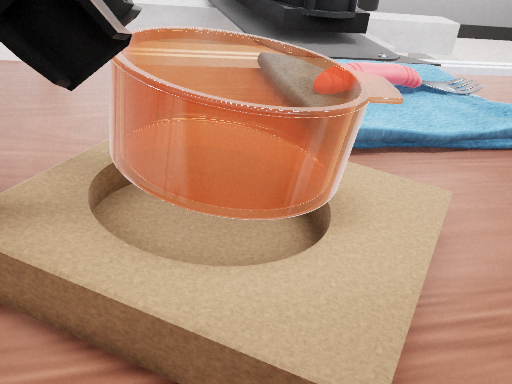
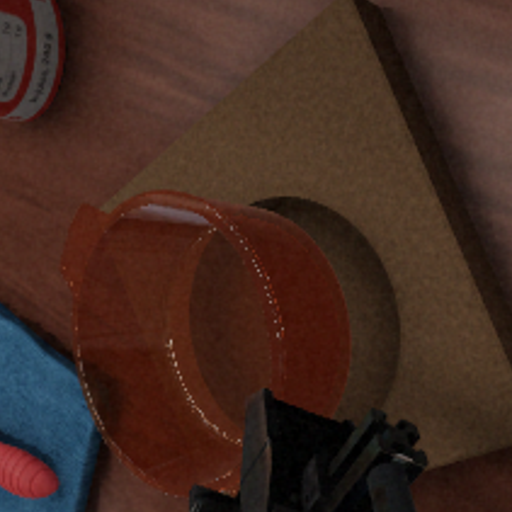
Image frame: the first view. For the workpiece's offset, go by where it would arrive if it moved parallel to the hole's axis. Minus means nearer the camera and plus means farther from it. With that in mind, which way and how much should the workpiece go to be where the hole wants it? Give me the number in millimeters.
-4 mm

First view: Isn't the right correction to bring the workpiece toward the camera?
Yes

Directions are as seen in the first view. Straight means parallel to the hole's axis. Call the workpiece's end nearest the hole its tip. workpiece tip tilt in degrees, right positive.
-3.0

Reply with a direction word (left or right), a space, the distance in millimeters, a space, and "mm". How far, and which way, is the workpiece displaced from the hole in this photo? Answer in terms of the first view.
right 4 mm

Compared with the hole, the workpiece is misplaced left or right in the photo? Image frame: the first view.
Right
